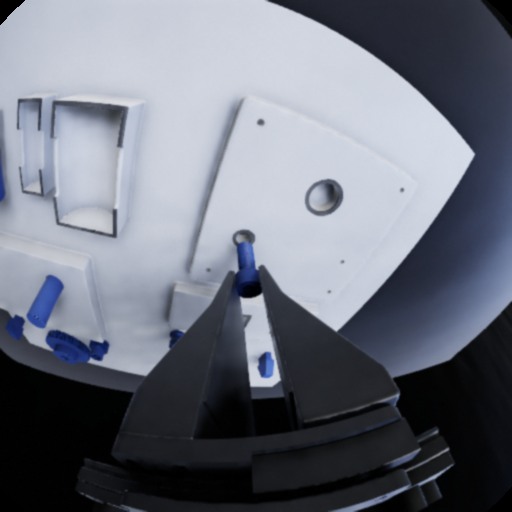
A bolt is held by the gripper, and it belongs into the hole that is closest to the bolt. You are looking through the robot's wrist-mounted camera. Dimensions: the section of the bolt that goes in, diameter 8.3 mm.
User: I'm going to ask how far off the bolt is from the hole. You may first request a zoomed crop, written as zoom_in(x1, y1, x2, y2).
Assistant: zoom_in(200, 200, 300, 300)
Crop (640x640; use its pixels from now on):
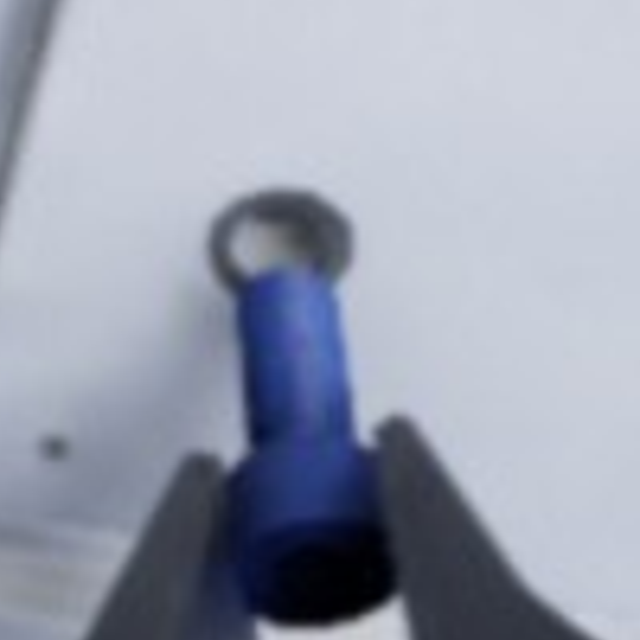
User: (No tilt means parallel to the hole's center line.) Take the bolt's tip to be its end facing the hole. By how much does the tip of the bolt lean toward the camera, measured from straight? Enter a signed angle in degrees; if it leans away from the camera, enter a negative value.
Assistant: 4°
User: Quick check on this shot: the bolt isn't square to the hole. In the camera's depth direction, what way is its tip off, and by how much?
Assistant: Toward the camera, 4°
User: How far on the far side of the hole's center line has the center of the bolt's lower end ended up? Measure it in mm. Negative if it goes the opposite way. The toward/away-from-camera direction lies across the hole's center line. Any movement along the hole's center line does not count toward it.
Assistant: 0
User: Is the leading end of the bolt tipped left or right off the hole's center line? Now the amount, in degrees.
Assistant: 0 degrees
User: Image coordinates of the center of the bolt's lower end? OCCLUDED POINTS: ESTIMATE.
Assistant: (287, 304)
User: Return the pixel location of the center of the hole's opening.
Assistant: (281, 248)
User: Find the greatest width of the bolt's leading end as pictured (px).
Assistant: 101
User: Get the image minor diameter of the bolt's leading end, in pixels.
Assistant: 74
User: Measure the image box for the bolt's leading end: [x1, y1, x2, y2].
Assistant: [236, 265, 337, 340]
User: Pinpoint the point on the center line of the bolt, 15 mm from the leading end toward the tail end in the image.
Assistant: (301, 438)
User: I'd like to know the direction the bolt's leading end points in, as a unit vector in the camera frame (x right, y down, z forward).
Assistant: [-0.11, -0.70, 0.71]
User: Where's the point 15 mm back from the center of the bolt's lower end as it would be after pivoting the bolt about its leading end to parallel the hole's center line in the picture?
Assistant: (300, 429)
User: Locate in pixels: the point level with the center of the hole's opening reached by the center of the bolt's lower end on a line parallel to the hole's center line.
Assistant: (280, 245)
